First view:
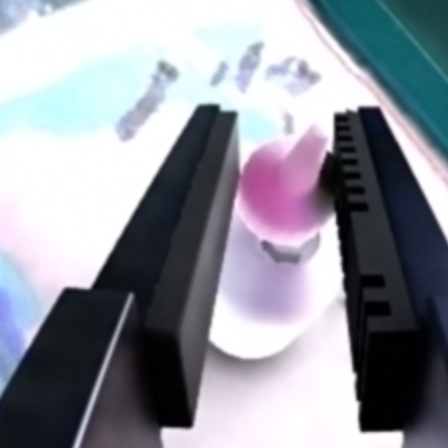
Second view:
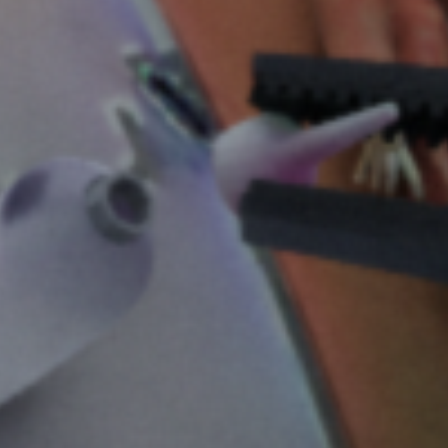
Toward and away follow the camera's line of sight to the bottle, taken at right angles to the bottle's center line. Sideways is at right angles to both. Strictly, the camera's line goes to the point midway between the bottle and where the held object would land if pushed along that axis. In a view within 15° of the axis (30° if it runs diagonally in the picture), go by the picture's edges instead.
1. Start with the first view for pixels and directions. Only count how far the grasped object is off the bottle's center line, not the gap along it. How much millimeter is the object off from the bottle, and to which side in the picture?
3 mm to the left

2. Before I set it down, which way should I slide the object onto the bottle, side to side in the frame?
Right

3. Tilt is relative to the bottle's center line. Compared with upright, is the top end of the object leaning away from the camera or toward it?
toward

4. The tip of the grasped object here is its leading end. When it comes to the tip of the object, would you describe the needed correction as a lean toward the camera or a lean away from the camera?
Toward

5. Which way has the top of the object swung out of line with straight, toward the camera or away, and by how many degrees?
Toward the camera, 12°

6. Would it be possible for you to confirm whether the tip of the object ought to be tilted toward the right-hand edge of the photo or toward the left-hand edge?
It ought to be tilted toward the right-hand edge.

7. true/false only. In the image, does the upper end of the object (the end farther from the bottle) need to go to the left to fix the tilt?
true

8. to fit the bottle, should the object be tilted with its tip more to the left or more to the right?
right

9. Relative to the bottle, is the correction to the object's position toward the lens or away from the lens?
Away from the lens

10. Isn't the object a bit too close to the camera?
Yes
